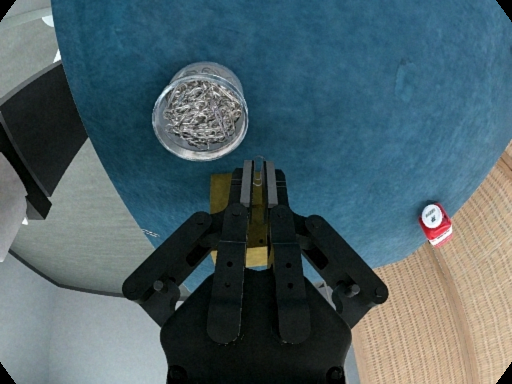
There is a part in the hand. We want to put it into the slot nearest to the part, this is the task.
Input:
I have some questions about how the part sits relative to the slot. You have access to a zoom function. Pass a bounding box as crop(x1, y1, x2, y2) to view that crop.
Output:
crop(200, 130, 300, 230)
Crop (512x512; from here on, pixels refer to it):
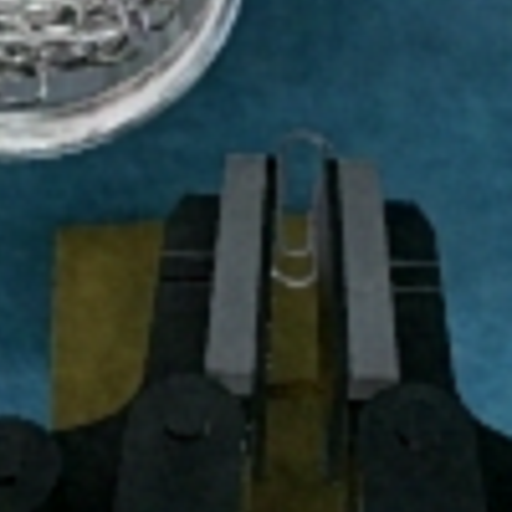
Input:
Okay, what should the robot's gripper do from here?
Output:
Twist the part 16° counterclockwise, as seen from its back end. Then slide it straight in.
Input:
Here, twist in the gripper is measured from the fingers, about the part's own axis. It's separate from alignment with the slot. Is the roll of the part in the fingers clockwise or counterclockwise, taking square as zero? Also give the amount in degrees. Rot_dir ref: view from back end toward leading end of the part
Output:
Hard to tell from this view: probably between 22° clockwise and 11° counterclockwise. I'd look again from closer, or from another side.
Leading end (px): (292, 284)
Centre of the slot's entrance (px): (285, 390)
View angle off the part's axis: 42°
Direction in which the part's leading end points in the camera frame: [-0.04, 0.65, 0.76]
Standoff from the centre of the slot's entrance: 24.7 mm
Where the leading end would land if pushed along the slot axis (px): (285, 389)
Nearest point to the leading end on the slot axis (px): (293, 285)
